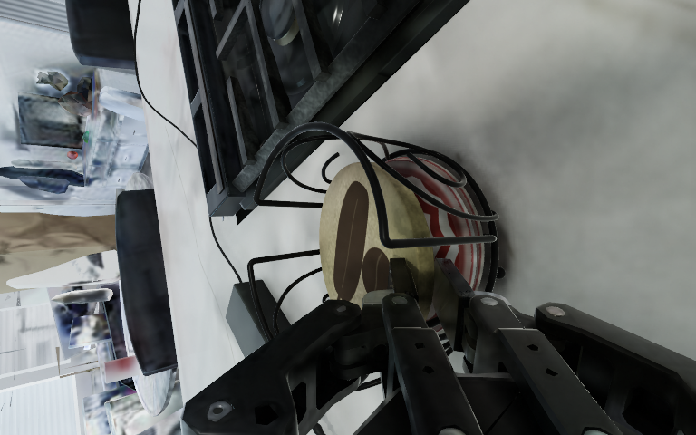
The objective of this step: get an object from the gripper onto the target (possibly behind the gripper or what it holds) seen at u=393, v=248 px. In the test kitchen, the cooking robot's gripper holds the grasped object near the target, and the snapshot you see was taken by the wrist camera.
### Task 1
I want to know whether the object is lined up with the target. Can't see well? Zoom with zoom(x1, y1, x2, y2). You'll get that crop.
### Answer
zoom(200, 40, 570, 410)
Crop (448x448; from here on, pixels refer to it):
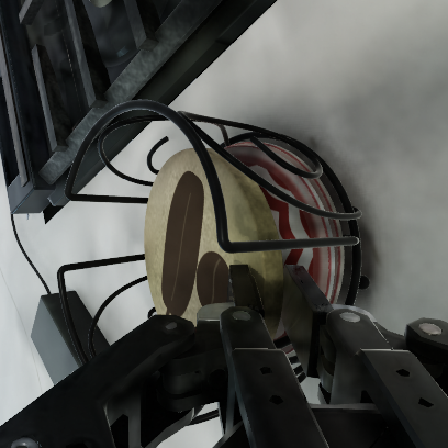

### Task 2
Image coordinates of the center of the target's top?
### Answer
(234, 252)

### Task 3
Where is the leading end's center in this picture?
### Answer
(209, 259)

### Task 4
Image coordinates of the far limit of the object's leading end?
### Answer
(161, 264)

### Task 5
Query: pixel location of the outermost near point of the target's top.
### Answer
(329, 240)

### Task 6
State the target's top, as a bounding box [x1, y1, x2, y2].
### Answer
[167, 144, 330, 361]

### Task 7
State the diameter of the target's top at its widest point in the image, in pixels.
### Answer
219 px

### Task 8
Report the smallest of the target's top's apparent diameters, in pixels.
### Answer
160 px

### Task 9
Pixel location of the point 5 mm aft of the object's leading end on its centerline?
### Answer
(199, 260)

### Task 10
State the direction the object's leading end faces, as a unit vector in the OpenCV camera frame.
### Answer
[0.87, -0.07, 0.48]

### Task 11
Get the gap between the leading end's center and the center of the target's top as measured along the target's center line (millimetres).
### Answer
17 mm

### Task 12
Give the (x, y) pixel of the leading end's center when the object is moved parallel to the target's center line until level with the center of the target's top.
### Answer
(234, 255)

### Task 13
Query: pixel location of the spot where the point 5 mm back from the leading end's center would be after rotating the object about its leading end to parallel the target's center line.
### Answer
(200, 260)

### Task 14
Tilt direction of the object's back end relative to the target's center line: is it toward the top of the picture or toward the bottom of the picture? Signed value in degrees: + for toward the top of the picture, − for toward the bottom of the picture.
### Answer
-1

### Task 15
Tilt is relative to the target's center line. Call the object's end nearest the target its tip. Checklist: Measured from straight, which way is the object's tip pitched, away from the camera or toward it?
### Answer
The tip is pitched 11° toward the camera.

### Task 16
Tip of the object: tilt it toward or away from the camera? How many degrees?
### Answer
Away, 11°
